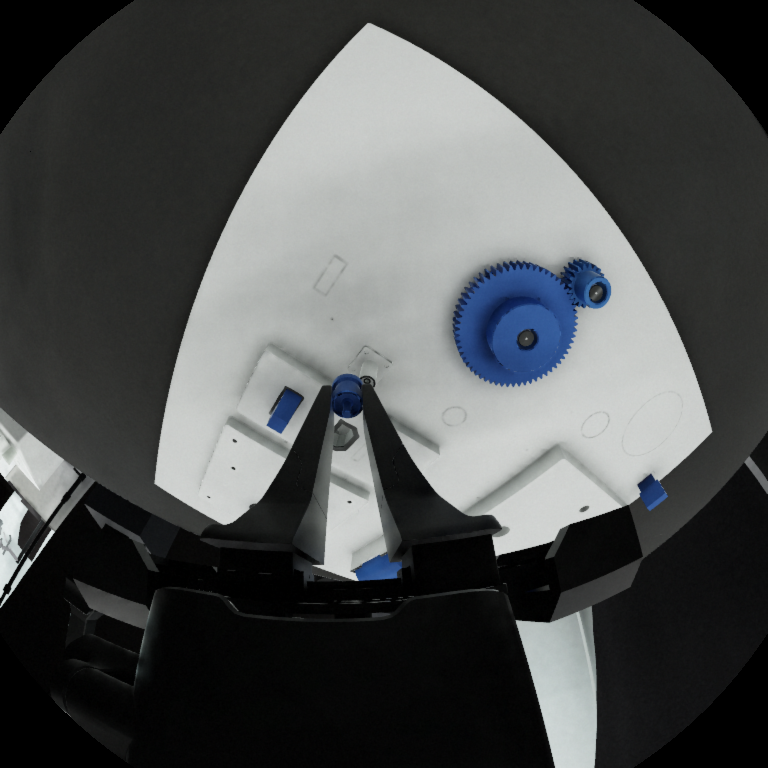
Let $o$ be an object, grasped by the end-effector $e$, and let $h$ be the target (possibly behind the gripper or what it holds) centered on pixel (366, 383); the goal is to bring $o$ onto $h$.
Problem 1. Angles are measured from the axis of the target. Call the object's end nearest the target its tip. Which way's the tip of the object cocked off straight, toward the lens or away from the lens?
Away

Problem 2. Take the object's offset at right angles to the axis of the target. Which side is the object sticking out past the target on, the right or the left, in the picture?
left

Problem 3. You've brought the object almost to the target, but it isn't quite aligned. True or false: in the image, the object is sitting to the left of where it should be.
True

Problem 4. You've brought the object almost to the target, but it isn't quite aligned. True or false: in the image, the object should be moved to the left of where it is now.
False

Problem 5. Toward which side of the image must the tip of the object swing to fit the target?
Right

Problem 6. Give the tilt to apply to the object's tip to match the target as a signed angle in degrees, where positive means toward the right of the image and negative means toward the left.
+7°

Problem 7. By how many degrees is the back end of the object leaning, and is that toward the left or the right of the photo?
7°, toward the right.
